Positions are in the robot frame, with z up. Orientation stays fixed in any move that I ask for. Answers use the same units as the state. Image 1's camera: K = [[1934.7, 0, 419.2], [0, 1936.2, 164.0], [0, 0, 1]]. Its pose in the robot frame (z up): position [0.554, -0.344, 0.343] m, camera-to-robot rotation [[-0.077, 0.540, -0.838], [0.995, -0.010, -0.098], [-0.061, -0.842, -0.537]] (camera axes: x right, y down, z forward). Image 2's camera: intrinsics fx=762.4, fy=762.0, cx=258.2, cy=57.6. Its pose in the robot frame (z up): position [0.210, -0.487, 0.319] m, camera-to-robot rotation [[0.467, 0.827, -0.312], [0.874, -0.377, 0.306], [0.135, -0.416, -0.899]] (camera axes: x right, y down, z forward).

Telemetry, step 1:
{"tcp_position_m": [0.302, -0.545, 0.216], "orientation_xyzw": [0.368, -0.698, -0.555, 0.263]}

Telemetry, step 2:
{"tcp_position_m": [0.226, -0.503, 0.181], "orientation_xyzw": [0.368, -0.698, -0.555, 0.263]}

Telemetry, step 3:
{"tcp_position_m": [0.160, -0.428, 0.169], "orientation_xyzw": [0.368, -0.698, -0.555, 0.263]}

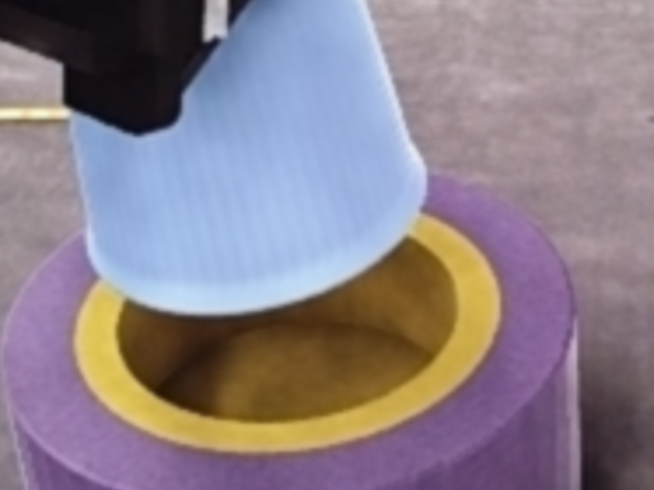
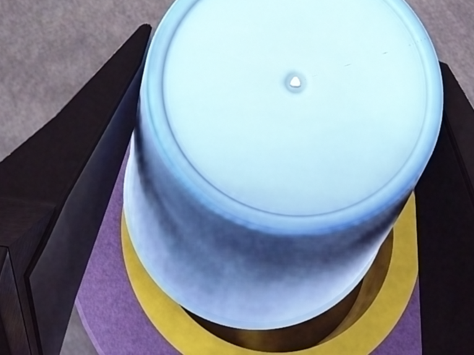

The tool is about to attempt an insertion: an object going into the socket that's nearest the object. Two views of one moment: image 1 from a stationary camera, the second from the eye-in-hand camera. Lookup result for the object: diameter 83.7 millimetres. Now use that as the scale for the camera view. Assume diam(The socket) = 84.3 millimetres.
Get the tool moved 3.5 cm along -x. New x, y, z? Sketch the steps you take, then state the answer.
Now at [0.160, -0.428, 0.169]
Move by [-0.035, 0.000, 0.000]
x: 0.160 - 0.035 = 0.125
y: -0.428 + 0.000 = -0.428
z: 0.169 + 0.000 = 0.169
Answer: [0.125, -0.428, 0.169]
